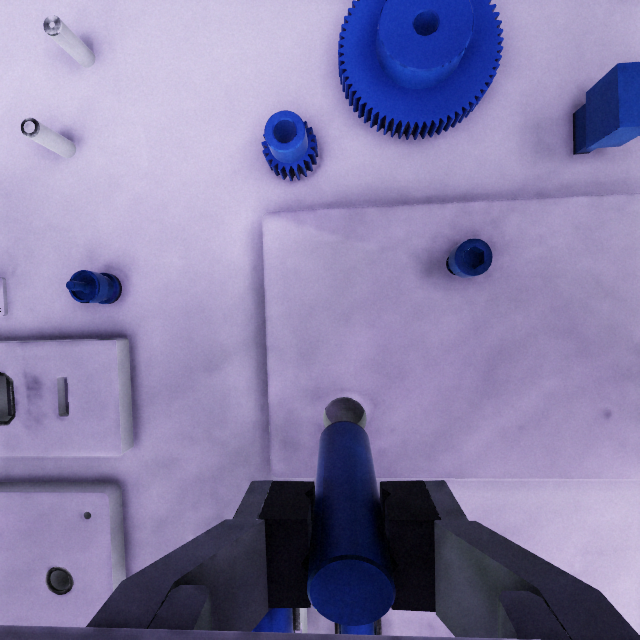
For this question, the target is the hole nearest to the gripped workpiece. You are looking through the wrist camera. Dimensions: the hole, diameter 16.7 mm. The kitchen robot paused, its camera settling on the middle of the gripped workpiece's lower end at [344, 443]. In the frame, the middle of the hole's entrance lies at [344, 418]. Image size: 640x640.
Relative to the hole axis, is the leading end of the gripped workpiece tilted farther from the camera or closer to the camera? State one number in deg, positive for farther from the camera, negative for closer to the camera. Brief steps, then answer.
Leading end at [344, 443]
30 mm back along its center line: [347, 514]
If it were straight, that would be at [344, 492]
The difference has a component of 22.6 px farther from the camera
At about 4.22 px/mm, that's 22.6 / 4.22 = 5.4 mm
Its rear end leans asin(5.4 / 30) = 10° that way, so its leading end points closer to the camera
Final answer: -10
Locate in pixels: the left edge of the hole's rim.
[323, 418]
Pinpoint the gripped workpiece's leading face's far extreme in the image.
[344, 465]
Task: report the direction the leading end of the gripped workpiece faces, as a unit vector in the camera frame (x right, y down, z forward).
[0.05, -0.21, 0.98]
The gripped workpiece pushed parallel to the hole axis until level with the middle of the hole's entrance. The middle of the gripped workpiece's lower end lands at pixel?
[344, 417]
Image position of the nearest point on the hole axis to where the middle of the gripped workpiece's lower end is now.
[344, 444]
